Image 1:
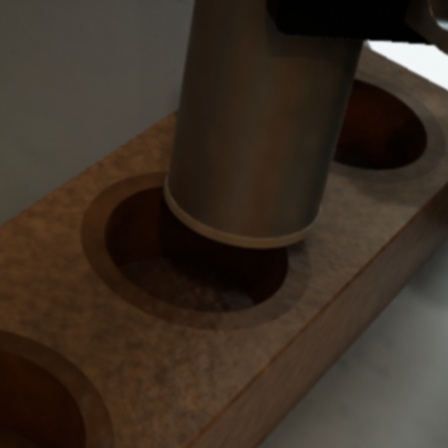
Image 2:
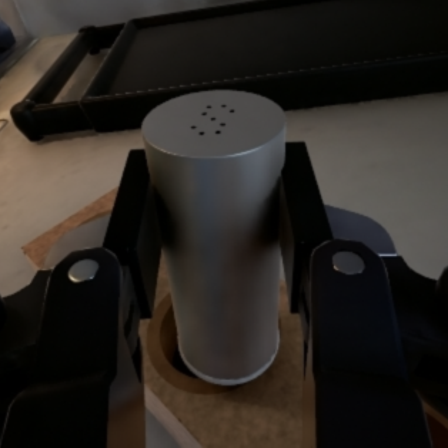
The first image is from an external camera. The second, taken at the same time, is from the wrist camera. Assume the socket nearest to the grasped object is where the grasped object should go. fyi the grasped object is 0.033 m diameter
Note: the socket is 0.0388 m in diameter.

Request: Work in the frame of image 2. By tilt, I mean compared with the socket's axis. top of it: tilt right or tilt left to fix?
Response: left

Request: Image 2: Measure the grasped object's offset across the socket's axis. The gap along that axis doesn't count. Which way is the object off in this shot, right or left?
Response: It's off to the right.

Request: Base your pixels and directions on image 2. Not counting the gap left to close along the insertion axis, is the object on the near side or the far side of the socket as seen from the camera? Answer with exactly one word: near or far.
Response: near

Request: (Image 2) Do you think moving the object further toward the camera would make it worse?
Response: Yes

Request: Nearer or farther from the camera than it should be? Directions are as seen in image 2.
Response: nearer
